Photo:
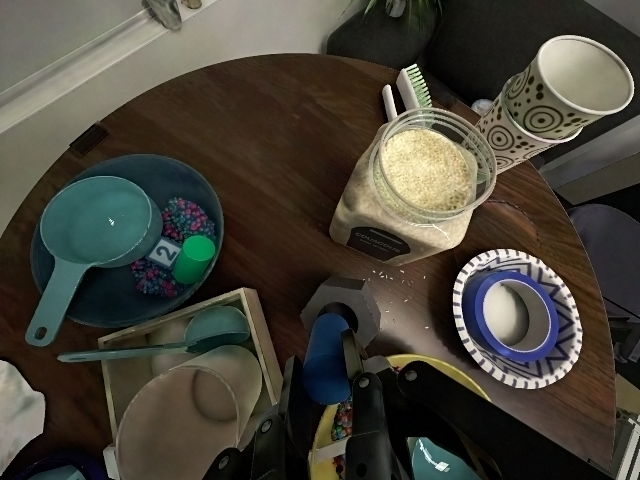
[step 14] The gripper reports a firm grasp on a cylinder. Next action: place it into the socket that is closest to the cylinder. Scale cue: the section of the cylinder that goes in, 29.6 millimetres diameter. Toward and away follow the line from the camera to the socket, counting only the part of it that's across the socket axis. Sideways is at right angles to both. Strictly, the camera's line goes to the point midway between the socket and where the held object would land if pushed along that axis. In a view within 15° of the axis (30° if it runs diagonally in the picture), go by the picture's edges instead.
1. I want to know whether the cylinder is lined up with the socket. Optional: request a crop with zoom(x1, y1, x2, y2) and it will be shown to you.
zoom(260, 290, 390, 420)
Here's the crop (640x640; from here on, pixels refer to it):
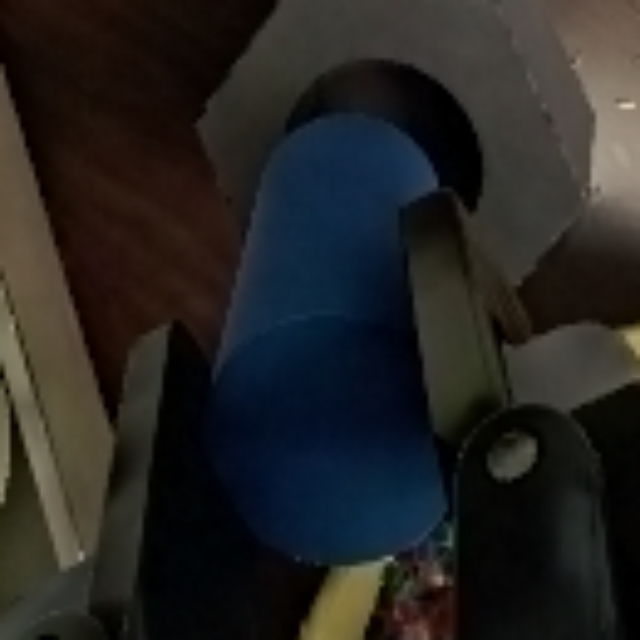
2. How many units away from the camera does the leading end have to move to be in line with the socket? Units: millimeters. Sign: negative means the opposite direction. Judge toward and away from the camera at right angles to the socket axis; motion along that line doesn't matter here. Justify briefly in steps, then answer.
Leading end at x=349, y=200, socket at x=380, y=160
Gap along the axis ≈ 7.4 mm
Pushed straight in, it lands at x=360, y=182
Its miss has a component of 30.1 px away from the camera
Scale that way ≈ 5.56 px/mm
Offset = 30.1 / 5.56 = 5.4 mm
=> -5.4
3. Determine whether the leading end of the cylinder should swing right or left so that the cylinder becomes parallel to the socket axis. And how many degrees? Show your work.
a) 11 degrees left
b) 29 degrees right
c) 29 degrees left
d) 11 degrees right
Leading end at x=349, y=200
50 mm back along its center line: x=335, y=389
If it were straight, that would be at x=252, y=366
The difference has a component of 84.0 px right
At about 8.66 px/mm, that's 84.0 / 8.66 = 9.7 mm
Its tail end leans asin(9.7 / 50) = 11° that way, so its leading end points left
=> d
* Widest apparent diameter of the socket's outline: 213 px
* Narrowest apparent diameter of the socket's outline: 190 px
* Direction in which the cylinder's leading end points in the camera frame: [0.08, -0.06, 0.99]
